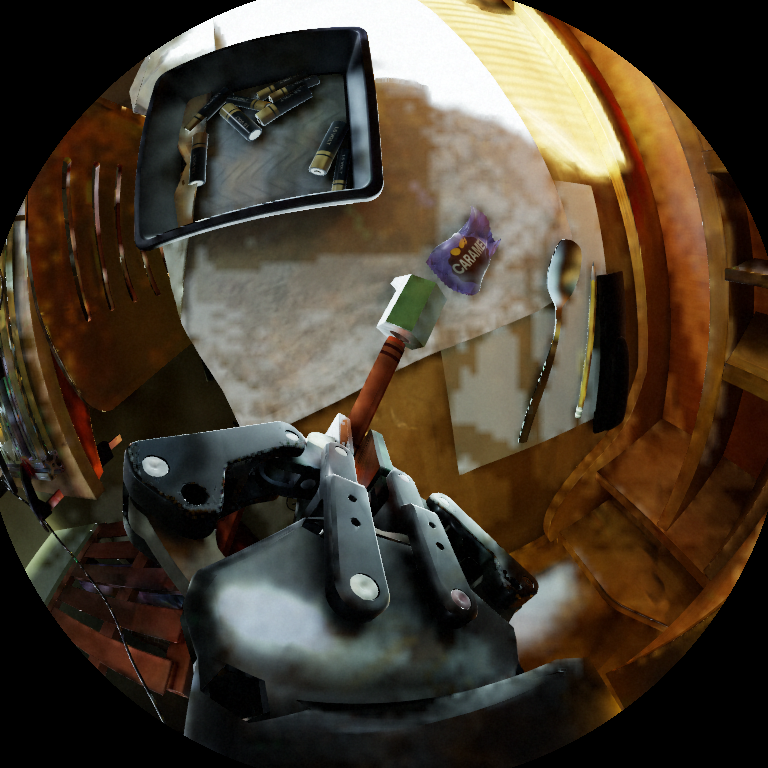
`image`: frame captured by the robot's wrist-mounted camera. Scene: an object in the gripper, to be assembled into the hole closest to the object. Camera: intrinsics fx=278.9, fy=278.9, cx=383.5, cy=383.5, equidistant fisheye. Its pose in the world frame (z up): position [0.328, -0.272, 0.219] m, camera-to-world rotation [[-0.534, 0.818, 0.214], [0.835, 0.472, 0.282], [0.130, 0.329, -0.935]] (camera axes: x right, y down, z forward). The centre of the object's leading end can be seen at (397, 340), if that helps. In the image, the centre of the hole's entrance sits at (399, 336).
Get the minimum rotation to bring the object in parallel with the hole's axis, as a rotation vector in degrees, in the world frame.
[0, 4, 0]
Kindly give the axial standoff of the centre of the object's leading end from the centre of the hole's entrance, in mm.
2.1 mm
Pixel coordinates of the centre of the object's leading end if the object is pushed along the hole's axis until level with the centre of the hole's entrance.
(399, 337)
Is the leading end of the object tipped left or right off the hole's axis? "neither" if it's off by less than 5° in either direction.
neither
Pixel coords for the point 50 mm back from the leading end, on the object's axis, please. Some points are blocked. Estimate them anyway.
(359, 421)
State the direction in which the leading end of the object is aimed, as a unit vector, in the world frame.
[-0.90, -0.01, -0.44]
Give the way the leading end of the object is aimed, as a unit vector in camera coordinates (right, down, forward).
[0.42, -0.88, 0.22]
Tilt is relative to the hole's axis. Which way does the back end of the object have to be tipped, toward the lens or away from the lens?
Away from the lens
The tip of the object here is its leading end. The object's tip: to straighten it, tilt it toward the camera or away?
Toward, by 4°.
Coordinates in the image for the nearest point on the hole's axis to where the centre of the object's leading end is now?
(398, 340)
